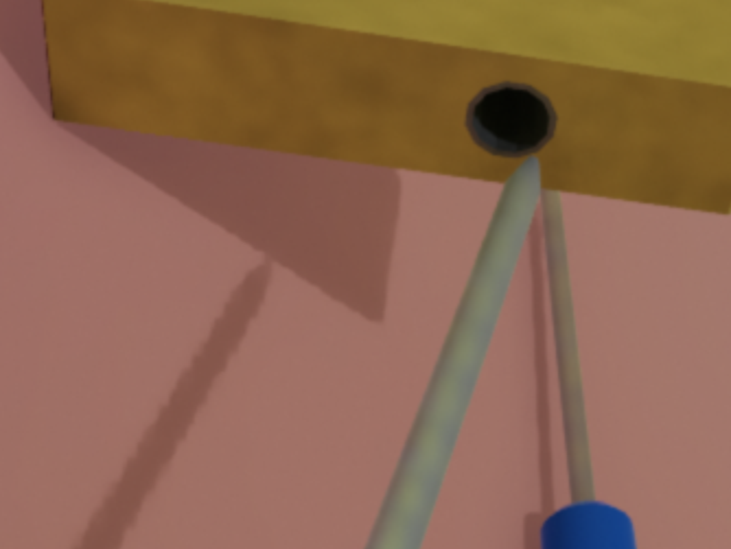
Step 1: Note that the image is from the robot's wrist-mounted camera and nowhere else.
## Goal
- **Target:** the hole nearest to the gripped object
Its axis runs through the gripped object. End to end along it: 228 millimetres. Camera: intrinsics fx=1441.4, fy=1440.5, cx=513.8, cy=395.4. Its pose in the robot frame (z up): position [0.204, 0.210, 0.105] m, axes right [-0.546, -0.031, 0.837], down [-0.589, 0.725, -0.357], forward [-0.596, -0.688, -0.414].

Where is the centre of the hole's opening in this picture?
(511, 120)

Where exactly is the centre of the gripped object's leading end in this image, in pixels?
(532, 162)

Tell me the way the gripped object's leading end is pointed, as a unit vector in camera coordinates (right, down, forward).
[0.17, -0.57, 0.81]

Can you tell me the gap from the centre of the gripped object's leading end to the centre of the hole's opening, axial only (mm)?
4

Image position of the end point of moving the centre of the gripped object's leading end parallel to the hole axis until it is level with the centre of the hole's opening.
(533, 142)

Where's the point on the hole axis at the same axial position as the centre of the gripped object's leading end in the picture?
(509, 140)

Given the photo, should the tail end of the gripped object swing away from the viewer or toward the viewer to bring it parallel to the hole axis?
away

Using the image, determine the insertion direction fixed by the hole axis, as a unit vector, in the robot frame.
[0.00, -1.00, 0.00]

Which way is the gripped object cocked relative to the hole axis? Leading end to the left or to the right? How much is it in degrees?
8° right

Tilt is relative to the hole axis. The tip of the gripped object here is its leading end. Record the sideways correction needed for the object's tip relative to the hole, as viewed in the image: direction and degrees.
Left, 8°

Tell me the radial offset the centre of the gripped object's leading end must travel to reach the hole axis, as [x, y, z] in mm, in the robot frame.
[3.9, 0.0, -0.5]

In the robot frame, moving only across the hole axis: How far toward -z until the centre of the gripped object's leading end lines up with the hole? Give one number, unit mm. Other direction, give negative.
1

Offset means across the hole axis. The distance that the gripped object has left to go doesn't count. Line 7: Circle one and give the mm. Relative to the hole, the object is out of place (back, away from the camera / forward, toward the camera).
Back, away from the camera, 3 mm

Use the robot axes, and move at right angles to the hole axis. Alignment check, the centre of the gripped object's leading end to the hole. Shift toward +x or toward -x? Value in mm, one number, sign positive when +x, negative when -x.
4

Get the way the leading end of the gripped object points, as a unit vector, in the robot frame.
[-0.24, -0.97, 0.01]
